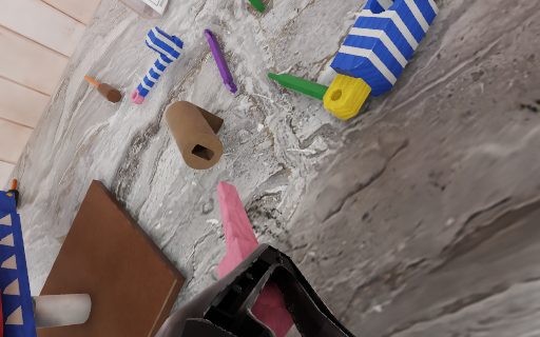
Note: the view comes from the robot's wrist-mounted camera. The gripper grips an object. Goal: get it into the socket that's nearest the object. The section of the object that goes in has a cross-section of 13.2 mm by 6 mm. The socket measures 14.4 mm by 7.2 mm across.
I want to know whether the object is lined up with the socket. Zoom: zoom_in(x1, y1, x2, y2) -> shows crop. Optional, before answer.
zoom_in(170, 130, 300, 260)
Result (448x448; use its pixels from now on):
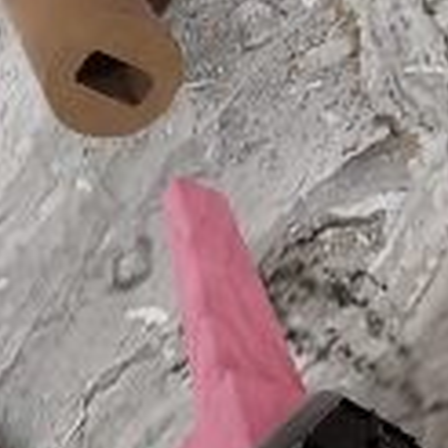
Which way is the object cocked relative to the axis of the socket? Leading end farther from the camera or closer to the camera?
farther
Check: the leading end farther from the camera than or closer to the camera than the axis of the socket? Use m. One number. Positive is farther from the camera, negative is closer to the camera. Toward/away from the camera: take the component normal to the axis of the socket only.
+0.007
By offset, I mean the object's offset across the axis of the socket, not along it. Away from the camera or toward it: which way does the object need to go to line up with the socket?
toward
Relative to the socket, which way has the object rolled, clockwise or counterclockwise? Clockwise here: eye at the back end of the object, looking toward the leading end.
counterclockwise
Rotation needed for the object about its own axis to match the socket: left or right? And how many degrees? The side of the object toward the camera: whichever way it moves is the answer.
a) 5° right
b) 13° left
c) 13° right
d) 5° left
a
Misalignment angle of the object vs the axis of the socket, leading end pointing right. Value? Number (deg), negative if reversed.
+7
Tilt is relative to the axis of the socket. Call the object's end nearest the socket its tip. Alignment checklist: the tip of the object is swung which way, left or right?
right
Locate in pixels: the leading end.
x=193, y=197
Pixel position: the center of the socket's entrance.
x=116, y=79
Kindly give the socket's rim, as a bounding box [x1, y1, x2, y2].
[71, 47, 158, 109]
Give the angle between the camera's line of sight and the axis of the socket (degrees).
32°
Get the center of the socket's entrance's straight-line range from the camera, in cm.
20.7 cm
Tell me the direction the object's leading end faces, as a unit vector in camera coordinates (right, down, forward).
[-0.26, -0.43, 0.86]
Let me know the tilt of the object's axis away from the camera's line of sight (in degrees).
30°
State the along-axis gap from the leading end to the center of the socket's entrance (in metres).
0.032 m
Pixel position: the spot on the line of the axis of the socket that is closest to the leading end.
x=170, y=171
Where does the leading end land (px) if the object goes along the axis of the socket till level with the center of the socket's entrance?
x=138, y=104
